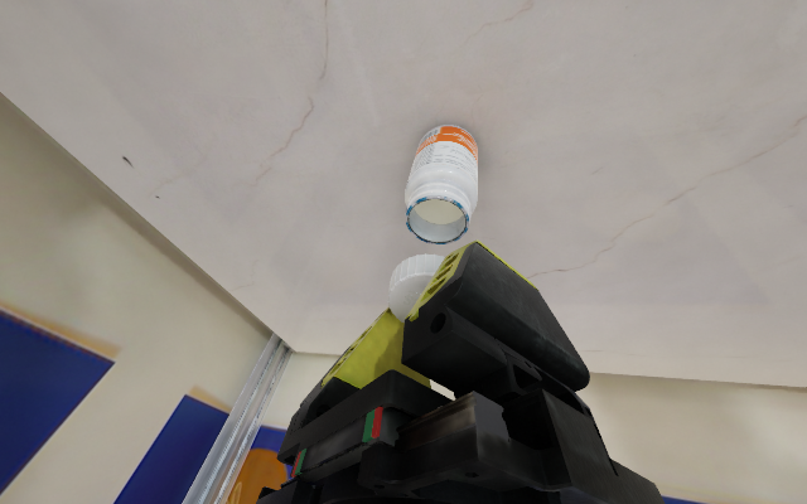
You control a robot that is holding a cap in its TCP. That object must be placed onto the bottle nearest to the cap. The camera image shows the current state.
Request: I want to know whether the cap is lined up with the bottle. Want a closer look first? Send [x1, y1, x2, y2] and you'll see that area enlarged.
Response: [350, 200, 510, 360]
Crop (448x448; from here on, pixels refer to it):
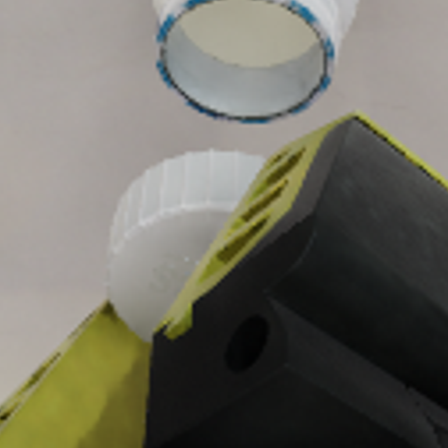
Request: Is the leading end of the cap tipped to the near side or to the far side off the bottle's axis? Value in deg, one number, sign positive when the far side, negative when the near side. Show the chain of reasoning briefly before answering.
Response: If it were straight, the cap would be seen about 54° from end-on
It's seen about 43° from end-on
Its tail end leans 54 - 43 = 11° to the near side, so its leading end points to the far side
Answer: +11
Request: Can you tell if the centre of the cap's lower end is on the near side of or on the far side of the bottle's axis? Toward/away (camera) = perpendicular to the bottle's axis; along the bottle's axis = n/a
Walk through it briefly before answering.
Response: Leading end at (220, 234), bottle at (242, 62)
Gap along the axis ≈ 26.9 mm
Pushed straight on, it lands at (235, 136)
Its miss has a component of 73.3 px to the far side
Scale that way ≈ 3.44 px/mm
Offset = 73.3 / 3.44 = 21.3 mm
Answer: far side
